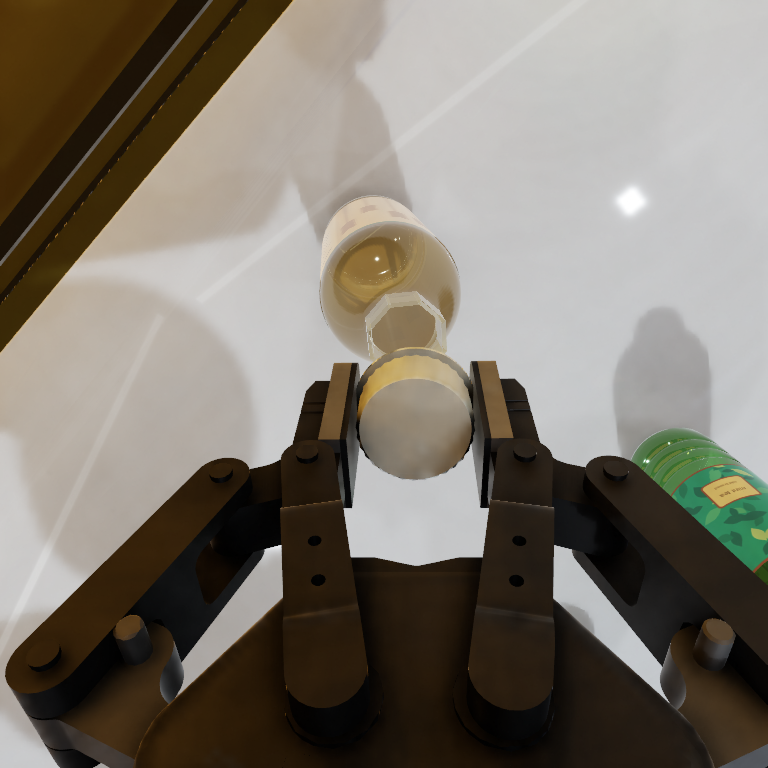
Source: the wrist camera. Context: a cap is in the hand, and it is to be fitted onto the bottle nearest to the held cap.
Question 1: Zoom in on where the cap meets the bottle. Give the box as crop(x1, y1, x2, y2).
crop(300, 270, 530, 500)
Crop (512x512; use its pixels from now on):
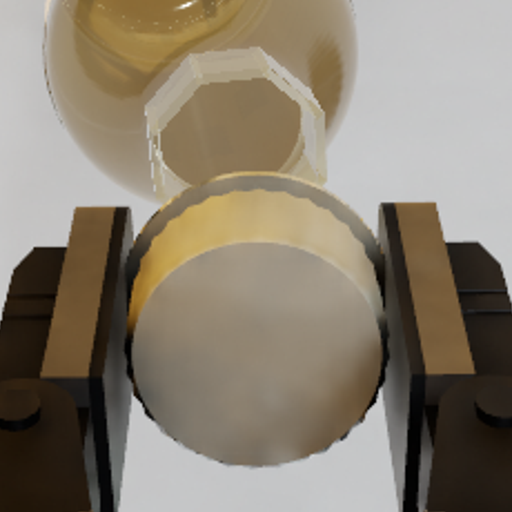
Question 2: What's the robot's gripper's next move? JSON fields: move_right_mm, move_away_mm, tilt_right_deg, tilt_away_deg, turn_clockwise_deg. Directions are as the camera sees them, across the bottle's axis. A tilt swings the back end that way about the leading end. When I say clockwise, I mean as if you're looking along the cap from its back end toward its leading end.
{"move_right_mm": 4.0, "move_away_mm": -7.4, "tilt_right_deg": 7, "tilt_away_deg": 1, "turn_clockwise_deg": 0}
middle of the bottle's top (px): (239, 155)
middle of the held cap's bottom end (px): (255, 298)
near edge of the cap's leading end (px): (214, 177)
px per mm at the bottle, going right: 7.1
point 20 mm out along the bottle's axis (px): (256, 202)
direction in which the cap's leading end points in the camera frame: [0.04, -0.38, 0.92]
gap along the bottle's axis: 32 mm
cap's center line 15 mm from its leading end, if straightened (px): (271, 350)
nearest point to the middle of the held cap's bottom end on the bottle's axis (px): (268, 235)
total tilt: 7°
